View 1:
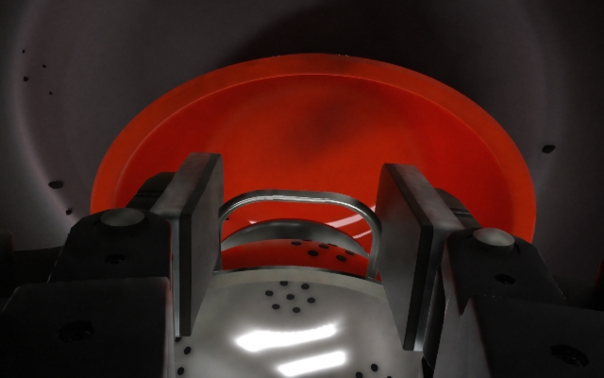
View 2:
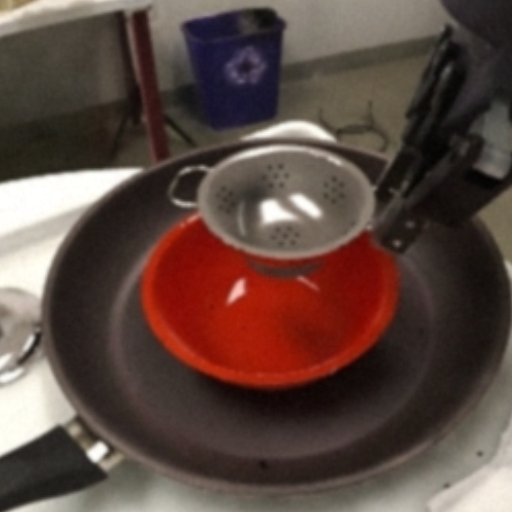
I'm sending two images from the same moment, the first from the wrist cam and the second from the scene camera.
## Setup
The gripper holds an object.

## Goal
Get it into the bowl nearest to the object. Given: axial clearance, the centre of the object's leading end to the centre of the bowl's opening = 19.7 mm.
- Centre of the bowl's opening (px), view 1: (311, 254)
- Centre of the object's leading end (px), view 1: (290, 280)
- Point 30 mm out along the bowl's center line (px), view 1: (312, 322)
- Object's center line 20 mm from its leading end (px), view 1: (289, 330)
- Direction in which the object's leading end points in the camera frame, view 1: [0.01, -0.63, 0.78]
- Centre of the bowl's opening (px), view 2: (269, 273)
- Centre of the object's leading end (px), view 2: (285, 244)
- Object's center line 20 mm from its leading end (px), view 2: (285, 220)
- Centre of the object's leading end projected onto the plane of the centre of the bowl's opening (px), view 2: (285, 266)
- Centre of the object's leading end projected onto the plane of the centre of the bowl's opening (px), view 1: (292, 238)
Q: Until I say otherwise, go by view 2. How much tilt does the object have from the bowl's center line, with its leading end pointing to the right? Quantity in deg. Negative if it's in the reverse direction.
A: -2
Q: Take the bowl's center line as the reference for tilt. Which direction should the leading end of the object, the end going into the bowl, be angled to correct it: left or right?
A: right
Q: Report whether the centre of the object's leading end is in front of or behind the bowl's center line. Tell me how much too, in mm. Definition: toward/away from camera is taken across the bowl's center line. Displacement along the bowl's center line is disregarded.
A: 6 mm behind
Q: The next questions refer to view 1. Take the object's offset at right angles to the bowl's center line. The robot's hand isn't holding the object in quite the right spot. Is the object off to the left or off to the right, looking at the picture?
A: It's off to the left.
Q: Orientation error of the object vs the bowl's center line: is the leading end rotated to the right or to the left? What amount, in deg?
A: 0 degrees
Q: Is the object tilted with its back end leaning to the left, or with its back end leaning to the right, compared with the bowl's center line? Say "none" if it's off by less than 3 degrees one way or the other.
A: none
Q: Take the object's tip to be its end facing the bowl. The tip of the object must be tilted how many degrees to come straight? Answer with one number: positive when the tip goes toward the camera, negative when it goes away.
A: +2°
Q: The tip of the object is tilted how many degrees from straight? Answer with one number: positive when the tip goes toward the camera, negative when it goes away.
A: -2°
